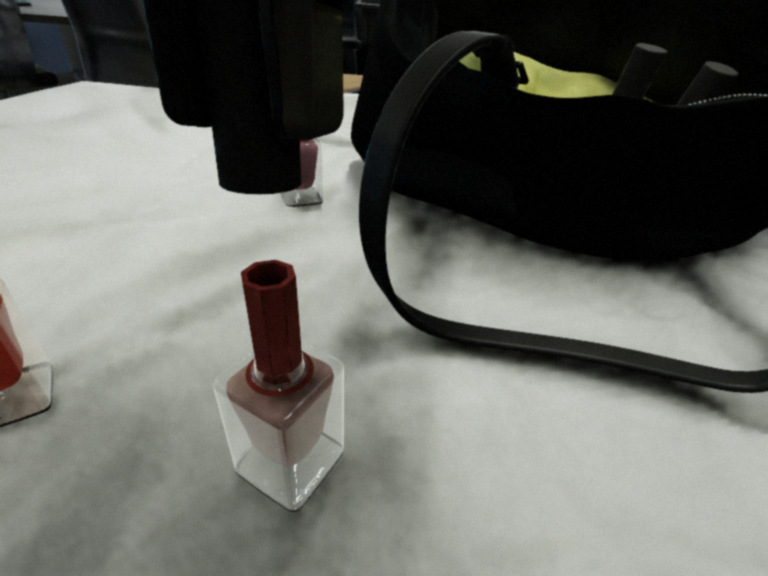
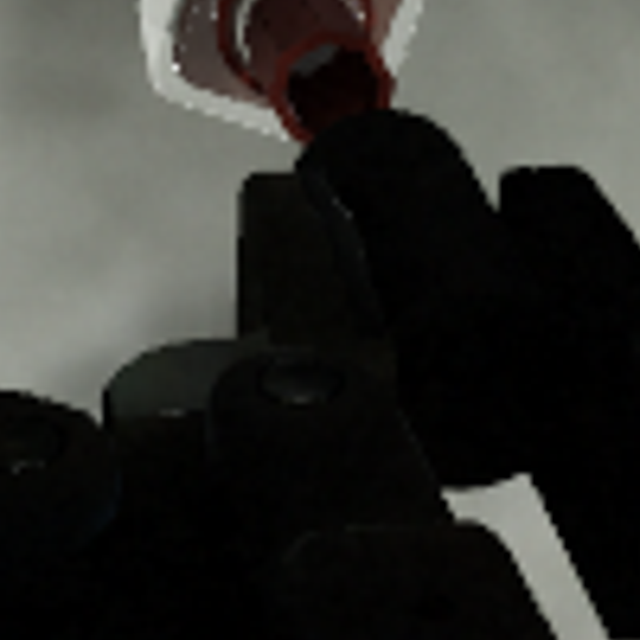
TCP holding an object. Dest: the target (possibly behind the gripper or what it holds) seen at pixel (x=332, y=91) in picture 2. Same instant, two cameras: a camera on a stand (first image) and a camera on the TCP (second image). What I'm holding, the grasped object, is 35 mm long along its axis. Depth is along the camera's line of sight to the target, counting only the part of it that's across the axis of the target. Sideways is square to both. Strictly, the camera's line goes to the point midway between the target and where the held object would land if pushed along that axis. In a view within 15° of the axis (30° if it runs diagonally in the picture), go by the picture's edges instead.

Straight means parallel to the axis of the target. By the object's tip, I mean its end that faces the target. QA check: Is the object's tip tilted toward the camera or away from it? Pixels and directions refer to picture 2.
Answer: The tip is tilted 8.3° toward the camera.
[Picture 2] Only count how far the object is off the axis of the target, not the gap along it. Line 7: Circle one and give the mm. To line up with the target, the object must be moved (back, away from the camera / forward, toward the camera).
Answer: Forward, toward the camera, 4.8 mm
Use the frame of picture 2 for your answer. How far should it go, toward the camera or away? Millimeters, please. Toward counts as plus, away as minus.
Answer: +4.8 mm
